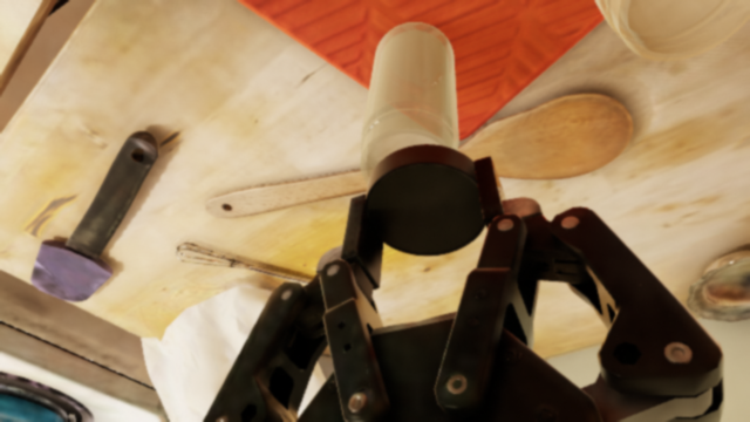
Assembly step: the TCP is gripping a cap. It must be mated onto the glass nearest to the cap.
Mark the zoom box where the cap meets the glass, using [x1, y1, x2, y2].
[290, 30, 560, 300]
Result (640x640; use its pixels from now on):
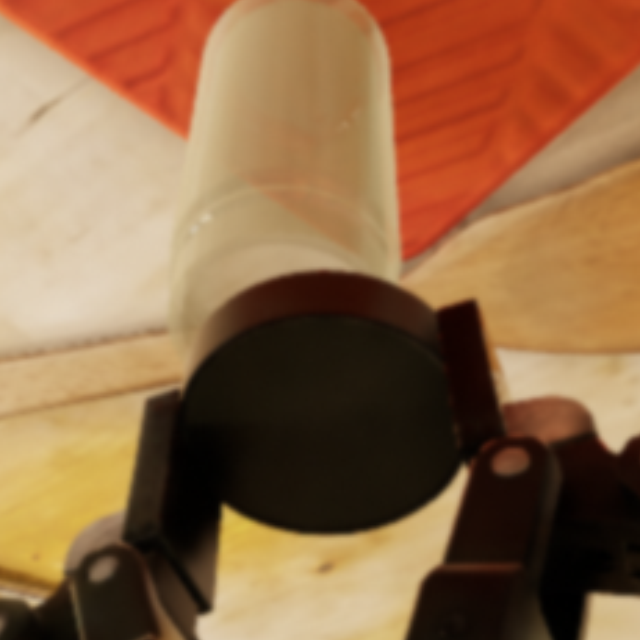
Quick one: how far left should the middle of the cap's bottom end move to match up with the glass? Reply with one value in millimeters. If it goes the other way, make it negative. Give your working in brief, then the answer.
Leading end at (323, 389), glass at (280, 326)
Gap along the axis ≈ 21.4 mm
Pushed straight on, it lands at (324, 312)
Its miss has a component of 43.7 px right
Scale that way ≈ 5.18 px/mm
Offset = 43.7 / 5.18 = 8.4 mm
So: 8.4
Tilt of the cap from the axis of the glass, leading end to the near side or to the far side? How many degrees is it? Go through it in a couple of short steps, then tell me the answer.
Leading end at (323, 389)
10 mm back along its center line: (322, 425)
If it were straight, that would be at (323, 429)
The difference has a component of 3.2 px to the near side
At about 4.08 px/mm, that's 3.2 / 4.08 = 0.8 mm
Its rear end leans asin(0.8 / 10) = 5° that way, so its leading end points to the far side
So: far side, 5°
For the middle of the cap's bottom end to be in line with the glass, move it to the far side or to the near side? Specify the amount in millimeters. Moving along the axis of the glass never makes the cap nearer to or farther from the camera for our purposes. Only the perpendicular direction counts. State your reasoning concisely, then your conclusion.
Leading end at (323, 389), glass at (280, 326)
Gap along the axis ≈ 21.4 mm
Pushed straight on, it lands at (324, 312)
Its miss has a component of 15.8 px to the near side
Scale that way ≈ 3.99 px/mm
Offset = 15.8 / 3.99 = 4.0 mm
So: far side, 4.0 mm
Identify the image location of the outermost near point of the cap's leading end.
(330, 269)
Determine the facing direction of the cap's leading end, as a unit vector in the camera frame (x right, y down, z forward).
[0.09, -0.66, 0.75]
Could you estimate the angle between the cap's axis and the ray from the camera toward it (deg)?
39°
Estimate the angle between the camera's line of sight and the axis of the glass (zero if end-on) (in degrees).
40°
